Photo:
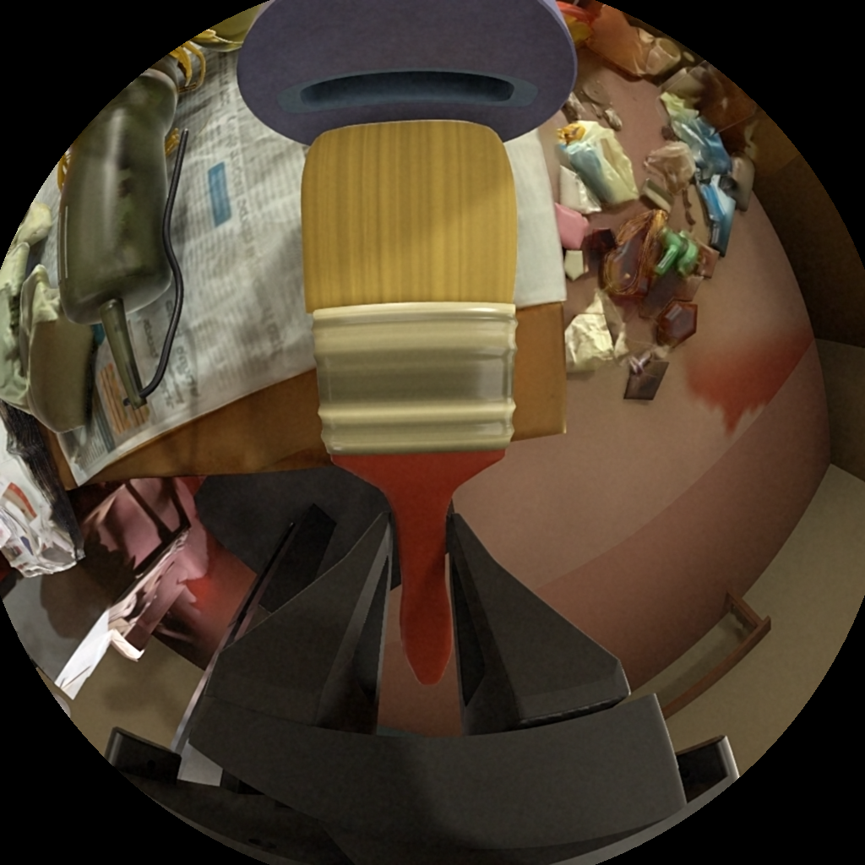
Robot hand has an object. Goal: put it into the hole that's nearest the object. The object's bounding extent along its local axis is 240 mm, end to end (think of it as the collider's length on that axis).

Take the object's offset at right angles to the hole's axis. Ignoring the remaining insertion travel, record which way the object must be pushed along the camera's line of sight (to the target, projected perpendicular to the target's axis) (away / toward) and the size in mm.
Toward, 8.9 mm
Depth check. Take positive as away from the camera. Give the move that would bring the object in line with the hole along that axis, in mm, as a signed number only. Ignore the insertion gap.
-8.9
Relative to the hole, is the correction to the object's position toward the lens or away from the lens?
Toward the lens
